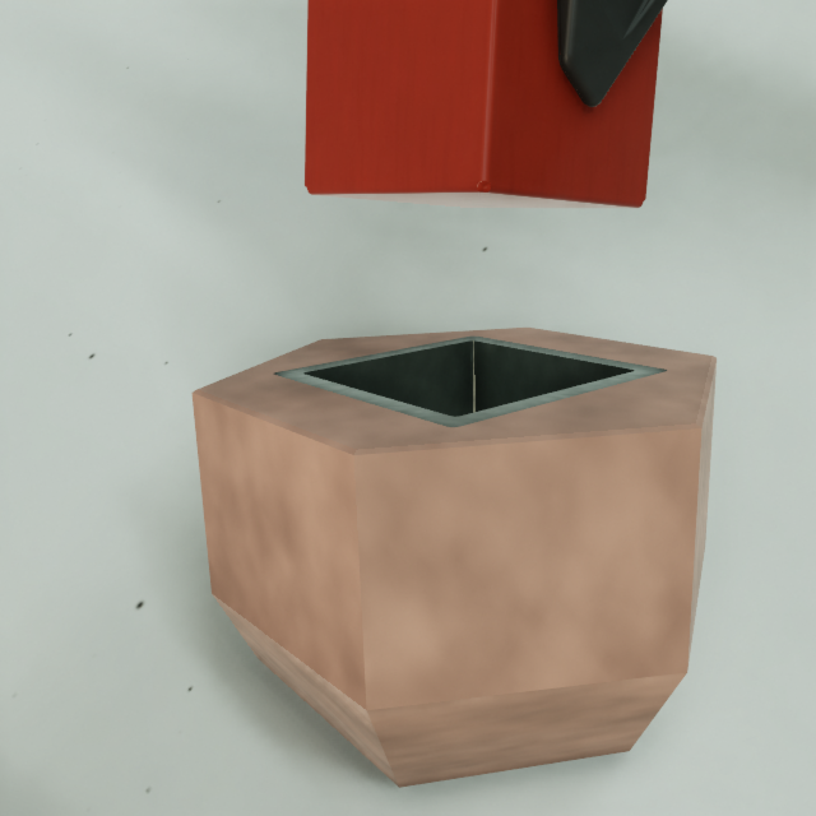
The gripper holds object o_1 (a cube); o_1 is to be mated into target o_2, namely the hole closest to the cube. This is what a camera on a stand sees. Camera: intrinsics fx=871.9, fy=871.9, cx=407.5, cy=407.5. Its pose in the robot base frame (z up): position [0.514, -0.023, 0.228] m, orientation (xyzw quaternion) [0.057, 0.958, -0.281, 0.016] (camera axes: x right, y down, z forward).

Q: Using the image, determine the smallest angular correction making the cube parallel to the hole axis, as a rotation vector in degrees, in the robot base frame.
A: [-4, 3, 3]
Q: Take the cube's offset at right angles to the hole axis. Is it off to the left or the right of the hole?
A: right
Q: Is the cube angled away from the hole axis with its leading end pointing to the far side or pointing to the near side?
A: near side
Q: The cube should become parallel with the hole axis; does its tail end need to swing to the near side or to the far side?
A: near side
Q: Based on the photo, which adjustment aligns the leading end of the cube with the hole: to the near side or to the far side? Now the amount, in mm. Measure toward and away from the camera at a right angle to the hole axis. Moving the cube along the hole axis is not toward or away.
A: 1.2 mm to the near side
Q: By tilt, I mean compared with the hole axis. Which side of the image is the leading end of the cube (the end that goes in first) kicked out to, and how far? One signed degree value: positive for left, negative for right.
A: 4°
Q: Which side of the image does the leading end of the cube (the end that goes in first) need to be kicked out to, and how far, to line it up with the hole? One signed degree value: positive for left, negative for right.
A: -4°
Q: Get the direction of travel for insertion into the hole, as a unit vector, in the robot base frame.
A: [0.08, 0.67, -0.74]
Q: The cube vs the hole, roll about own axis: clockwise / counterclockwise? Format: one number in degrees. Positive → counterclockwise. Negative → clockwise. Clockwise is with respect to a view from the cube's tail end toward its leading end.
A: 5
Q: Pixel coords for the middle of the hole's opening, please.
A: (465, 371)
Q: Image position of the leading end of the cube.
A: (474, 201)
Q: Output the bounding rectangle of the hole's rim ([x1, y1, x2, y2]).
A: [301, 340, 636, 417]
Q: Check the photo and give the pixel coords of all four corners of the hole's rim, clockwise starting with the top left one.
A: (301, 373), (472, 340), (636, 370), (455, 417)
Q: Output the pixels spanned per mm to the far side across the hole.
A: 1.0
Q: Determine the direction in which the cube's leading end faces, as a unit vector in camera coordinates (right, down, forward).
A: [-0.04, 0.98, 0.19]
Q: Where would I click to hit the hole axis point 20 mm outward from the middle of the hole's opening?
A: (464, 278)
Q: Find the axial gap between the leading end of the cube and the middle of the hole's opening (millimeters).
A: 35.5
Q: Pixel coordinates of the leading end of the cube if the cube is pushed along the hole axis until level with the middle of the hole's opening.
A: (476, 370)
